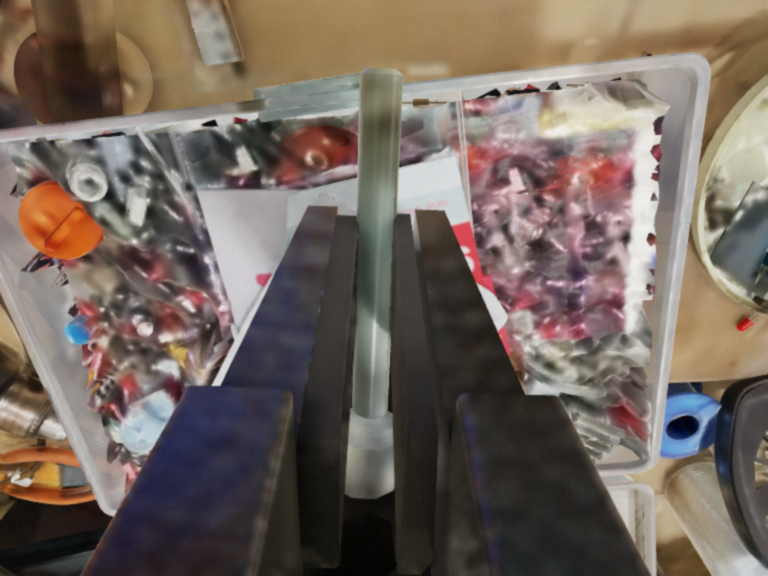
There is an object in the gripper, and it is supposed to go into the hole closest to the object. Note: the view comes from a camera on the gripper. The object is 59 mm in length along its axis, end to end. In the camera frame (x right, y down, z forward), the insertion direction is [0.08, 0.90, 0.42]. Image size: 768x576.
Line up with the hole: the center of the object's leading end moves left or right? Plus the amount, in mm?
left, 3.0 mm
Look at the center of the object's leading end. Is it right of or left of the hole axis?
right
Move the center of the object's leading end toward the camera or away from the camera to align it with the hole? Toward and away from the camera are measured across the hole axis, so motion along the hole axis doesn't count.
toward
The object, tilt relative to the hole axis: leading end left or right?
left
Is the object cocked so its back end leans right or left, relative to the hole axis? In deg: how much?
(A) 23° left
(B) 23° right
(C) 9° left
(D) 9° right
D
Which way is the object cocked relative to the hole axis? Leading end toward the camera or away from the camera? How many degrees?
toward, 4°
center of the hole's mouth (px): [353, 548]
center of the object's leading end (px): [363, 482]
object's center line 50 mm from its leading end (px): [385, 146]
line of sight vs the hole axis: 40°
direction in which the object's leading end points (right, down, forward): [-0.07, 0.94, 0.34]
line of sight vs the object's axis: 51°
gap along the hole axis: 6.0 mm
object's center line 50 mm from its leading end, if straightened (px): [320, 152]
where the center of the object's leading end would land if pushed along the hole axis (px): [367, 511]
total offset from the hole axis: 7.1 mm
